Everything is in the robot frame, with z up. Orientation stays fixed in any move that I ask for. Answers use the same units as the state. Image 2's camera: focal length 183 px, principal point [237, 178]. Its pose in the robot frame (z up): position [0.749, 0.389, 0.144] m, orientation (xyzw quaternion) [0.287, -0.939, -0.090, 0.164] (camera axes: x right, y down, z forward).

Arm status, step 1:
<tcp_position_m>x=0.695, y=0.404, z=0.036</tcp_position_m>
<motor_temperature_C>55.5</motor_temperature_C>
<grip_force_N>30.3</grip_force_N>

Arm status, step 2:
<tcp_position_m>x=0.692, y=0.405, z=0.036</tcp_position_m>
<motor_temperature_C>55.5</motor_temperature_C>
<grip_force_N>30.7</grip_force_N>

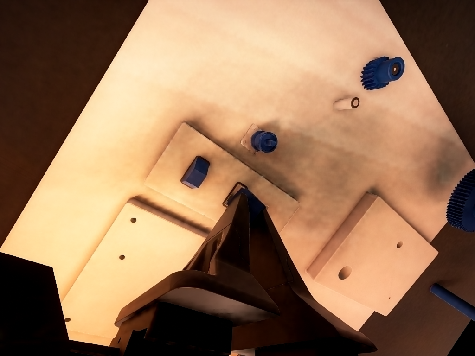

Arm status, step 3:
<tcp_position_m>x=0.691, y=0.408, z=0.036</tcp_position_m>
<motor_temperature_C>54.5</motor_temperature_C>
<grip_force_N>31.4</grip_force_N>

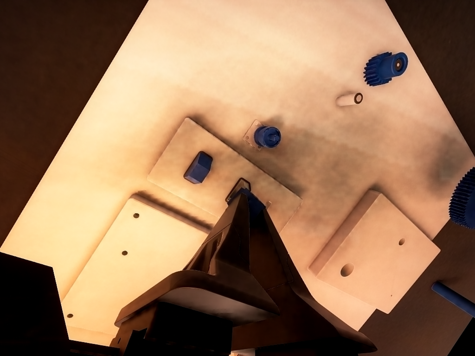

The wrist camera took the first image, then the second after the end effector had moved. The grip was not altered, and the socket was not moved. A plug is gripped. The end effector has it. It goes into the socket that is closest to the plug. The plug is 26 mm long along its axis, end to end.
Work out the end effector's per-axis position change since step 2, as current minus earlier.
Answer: x=-0.001, y=0.003, z=0.000
